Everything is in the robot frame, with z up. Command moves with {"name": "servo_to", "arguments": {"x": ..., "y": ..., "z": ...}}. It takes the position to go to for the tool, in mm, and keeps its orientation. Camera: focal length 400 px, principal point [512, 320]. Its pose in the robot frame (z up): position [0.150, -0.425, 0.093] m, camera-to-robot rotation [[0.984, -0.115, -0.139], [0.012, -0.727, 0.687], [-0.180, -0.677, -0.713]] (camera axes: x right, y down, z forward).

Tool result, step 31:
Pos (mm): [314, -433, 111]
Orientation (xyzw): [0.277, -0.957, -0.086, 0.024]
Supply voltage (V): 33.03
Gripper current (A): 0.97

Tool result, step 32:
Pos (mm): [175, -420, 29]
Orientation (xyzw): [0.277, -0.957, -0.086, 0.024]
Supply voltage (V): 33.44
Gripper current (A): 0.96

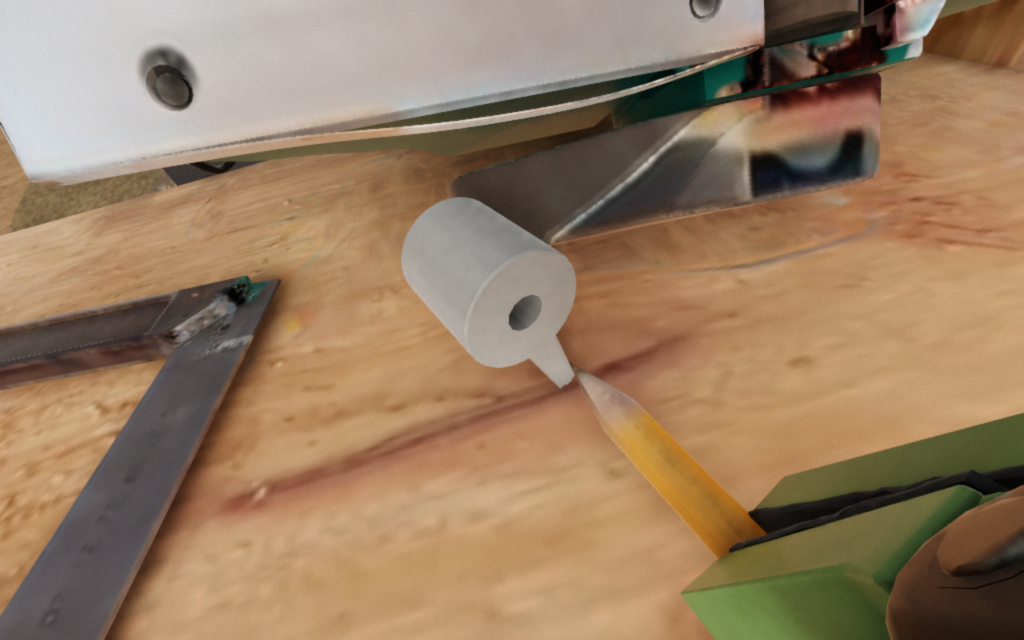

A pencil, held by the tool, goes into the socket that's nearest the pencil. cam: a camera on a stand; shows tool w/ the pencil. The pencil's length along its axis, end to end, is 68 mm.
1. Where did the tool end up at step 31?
[314, -433, 111]
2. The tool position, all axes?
[175, -420, 29]
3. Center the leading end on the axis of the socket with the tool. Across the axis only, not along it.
{"name": "servo_to", "arguments": {"x": 176, "y": -419, "z": 31}}
